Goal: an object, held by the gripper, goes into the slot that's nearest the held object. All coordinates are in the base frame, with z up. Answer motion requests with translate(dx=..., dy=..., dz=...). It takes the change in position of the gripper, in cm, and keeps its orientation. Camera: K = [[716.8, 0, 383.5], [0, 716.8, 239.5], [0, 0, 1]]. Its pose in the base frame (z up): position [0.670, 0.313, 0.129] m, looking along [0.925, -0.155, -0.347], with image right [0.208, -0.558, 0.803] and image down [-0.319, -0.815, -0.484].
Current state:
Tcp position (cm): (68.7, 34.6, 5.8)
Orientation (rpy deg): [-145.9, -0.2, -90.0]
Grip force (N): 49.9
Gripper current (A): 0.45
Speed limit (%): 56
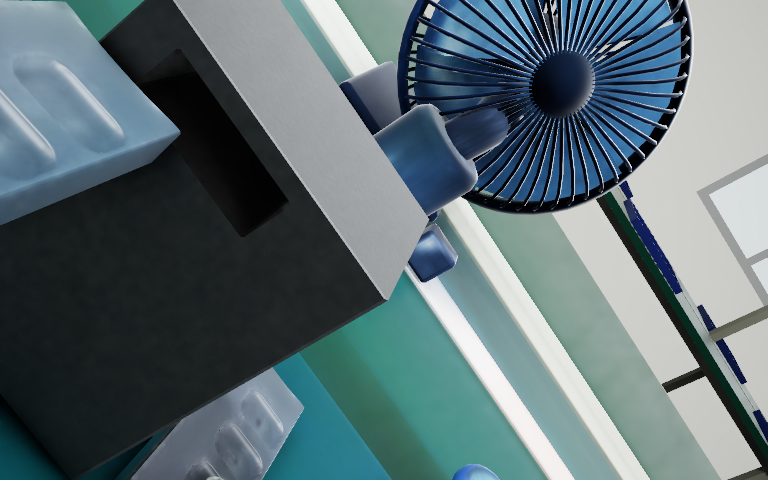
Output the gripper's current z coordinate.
5.8
